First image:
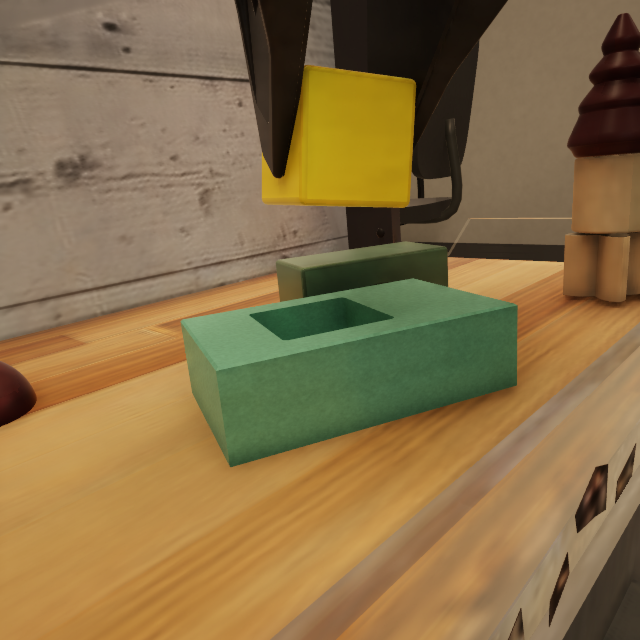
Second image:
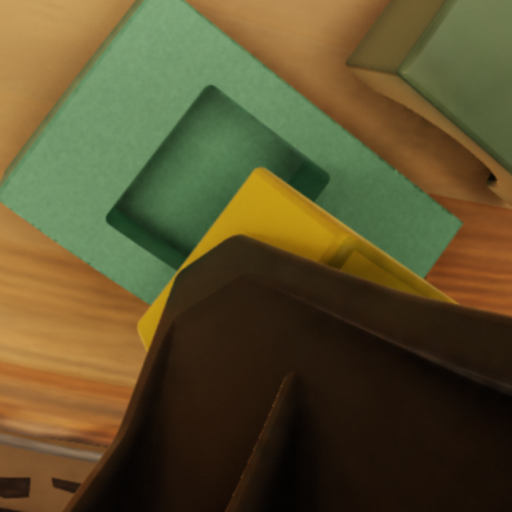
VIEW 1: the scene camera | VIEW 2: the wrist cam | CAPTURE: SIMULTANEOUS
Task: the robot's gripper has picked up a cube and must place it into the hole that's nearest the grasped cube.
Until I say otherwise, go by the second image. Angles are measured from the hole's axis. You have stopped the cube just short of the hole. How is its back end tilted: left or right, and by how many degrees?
Right, 5.7°
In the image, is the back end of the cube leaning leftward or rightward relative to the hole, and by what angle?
Rightward, 5.7°
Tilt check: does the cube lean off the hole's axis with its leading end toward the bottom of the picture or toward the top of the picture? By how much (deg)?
up, 4.1°
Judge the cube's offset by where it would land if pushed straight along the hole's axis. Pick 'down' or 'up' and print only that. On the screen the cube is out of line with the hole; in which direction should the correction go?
up
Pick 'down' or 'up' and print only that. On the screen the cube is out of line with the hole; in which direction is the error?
down
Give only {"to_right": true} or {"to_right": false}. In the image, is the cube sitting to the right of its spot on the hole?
{"to_right": true}
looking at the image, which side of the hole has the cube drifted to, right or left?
right
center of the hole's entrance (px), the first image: (317, 316)
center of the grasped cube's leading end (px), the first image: (331, 206)
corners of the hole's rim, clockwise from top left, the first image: (247, 314), (343, 296), (396, 317), (283, 341)
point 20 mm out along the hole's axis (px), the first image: (310, 243)
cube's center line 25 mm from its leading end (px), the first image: (334, 102)
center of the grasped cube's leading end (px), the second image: (266, 290)
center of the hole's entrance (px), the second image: (221, 199)
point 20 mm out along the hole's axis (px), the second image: (246, 230)
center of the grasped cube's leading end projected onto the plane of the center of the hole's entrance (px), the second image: (225, 233)
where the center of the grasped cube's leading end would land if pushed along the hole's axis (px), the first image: (340, 316)
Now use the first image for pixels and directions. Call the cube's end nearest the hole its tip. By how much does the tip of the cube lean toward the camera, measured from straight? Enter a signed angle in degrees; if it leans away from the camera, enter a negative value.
3.0°
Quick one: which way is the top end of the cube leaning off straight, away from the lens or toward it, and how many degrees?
Away from the lens, 3.0°
